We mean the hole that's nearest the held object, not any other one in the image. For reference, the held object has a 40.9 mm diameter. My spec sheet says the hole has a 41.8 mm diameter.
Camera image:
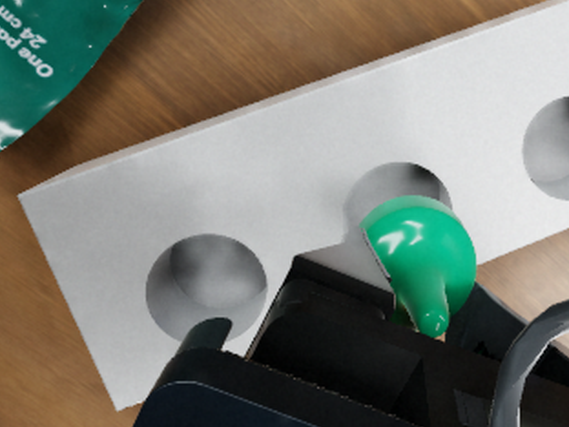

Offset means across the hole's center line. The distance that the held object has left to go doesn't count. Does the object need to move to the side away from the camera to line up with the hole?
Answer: No
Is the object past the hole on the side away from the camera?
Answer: Yes
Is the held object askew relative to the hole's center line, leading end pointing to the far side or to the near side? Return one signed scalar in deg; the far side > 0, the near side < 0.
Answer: 1
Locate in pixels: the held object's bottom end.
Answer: (410, 255)
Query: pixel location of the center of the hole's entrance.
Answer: (398, 216)
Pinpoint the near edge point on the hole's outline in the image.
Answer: (382, 164)
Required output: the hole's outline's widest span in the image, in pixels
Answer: 113 px
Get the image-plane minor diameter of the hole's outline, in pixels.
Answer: 106 px
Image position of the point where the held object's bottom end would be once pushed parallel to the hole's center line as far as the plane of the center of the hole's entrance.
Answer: (403, 231)
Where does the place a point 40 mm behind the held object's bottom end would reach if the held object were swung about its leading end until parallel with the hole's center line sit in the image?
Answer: (427, 314)
